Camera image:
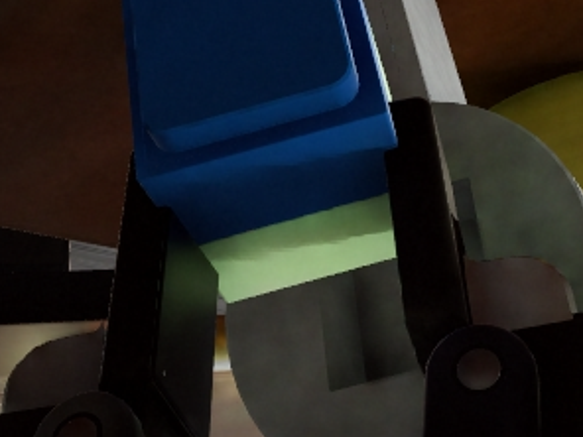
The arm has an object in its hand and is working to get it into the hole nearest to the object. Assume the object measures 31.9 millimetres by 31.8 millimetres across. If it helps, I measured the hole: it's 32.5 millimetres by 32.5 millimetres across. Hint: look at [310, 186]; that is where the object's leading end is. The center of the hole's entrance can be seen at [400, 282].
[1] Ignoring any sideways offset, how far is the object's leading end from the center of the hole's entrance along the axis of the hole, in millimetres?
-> 34.2 mm
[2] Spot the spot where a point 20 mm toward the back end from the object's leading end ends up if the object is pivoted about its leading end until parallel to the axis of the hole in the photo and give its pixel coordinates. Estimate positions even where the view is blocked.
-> [250, 136]
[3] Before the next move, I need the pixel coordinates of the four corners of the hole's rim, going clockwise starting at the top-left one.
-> [311, 224], [469, 176], [502, 347], [329, 392]
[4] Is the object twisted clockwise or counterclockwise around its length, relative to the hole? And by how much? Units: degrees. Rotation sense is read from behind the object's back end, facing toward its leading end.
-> 5° counterclockwise
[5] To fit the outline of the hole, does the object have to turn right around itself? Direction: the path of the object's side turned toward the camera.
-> No
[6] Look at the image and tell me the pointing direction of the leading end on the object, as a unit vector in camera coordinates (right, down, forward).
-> [0.16, 0.57, 0.81]
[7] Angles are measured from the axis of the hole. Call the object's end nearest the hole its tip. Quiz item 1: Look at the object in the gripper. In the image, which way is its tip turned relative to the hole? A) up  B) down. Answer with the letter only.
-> B
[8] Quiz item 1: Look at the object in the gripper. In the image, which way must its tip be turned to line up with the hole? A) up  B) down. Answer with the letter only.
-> A
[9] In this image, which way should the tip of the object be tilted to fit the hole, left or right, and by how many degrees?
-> Right, 12 degrees
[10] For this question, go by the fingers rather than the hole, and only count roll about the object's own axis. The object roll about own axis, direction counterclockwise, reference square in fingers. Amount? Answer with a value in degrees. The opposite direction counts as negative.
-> +6
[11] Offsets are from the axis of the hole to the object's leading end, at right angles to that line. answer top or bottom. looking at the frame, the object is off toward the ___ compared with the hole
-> top
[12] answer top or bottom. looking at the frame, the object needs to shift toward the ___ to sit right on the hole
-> bottom
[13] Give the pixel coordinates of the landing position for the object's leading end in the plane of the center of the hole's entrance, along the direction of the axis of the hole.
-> [391, 253]
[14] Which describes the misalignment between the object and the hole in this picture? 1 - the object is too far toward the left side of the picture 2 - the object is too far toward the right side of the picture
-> 1
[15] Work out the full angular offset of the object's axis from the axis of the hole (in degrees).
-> 14
